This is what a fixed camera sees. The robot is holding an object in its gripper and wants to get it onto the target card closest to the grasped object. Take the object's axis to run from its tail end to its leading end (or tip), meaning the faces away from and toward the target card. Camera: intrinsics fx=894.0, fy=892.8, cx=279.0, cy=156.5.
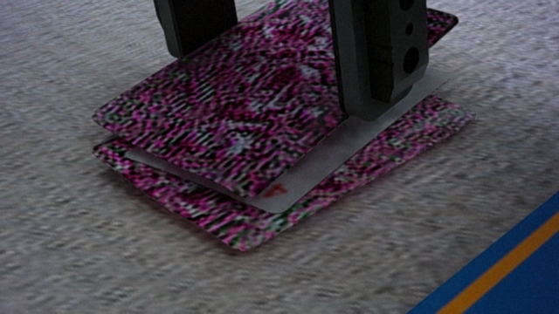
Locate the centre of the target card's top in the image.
(286,106)

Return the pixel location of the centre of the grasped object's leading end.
(283,75)

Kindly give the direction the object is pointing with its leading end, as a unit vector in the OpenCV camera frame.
[0.14, 0.78, 0.61]

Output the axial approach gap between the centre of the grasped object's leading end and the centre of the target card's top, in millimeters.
8.8

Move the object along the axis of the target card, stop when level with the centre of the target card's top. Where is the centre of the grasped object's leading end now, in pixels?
(284,105)

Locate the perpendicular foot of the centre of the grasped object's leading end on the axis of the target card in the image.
(285,76)

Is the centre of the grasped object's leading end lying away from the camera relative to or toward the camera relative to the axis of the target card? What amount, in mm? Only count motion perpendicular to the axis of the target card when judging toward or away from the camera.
0.6 mm away

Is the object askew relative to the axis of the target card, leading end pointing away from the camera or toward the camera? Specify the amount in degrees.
8 deg away

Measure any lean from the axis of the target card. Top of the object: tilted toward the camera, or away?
Toward

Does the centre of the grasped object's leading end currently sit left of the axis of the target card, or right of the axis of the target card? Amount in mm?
0.5 mm left
